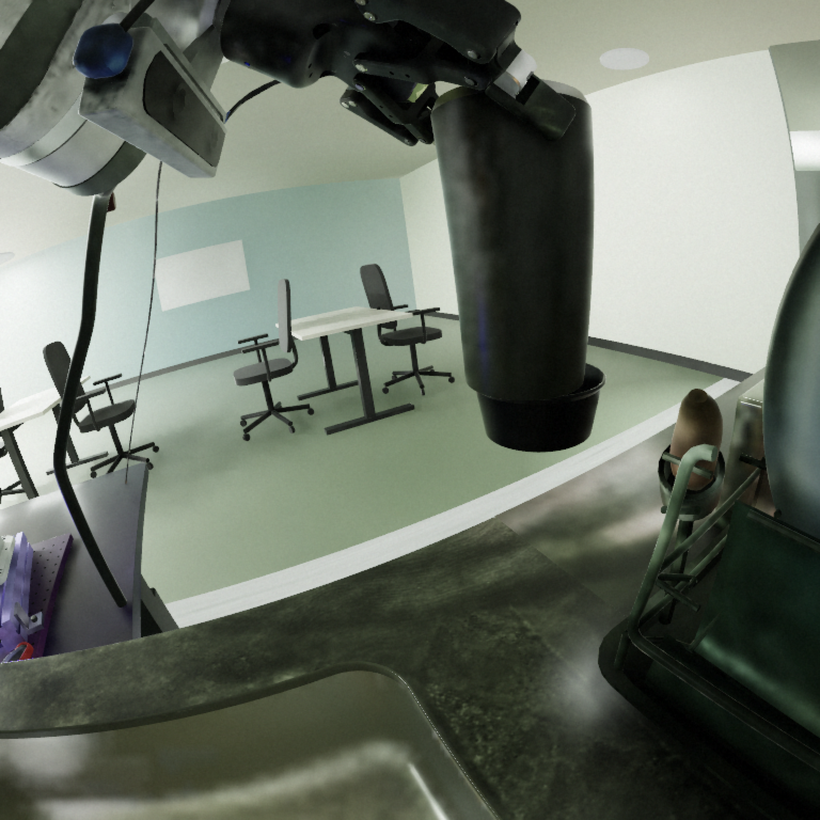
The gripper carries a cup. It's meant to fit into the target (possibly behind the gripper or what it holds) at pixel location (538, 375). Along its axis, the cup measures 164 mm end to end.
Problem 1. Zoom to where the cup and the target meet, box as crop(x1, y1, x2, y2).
crop(330, 110, 760, 540)
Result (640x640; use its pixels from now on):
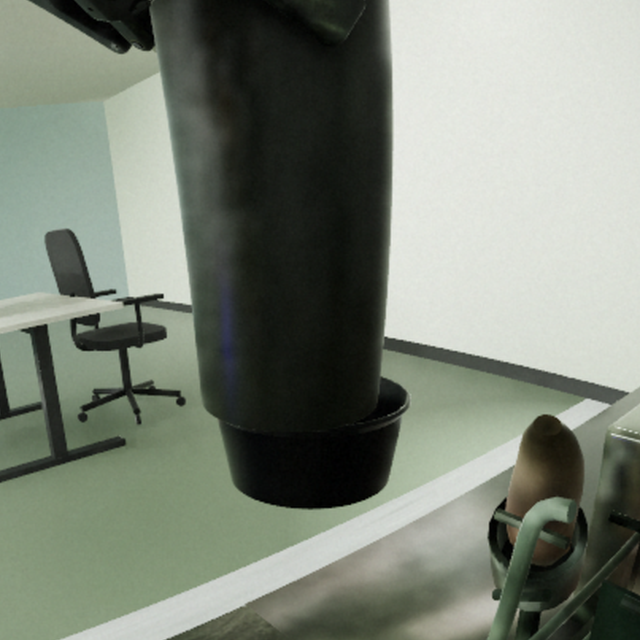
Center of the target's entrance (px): [309, 394]
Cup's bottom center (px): [289, 397]
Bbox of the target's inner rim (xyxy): [214, 369, 405, 428]
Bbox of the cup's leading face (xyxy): [201, 369, 377, 433]
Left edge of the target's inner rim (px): [214, 398]
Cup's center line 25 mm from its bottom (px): [288, 336]
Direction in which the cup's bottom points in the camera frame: [0.11, 0.91, 0.41]
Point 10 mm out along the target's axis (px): [309, 371]
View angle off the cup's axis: 69°
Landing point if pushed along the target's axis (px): [290, 405]
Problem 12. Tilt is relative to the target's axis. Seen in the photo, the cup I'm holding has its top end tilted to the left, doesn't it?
No
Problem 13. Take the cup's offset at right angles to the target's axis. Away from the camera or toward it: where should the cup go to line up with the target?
Away from it
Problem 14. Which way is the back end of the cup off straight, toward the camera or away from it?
Toward the camera, by 3°.
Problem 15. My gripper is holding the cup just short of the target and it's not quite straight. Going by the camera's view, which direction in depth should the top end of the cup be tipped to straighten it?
Away from the camera
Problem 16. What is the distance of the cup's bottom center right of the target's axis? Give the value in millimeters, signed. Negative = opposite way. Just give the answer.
-8.4
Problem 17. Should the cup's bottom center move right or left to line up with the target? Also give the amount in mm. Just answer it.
8.4 mm right
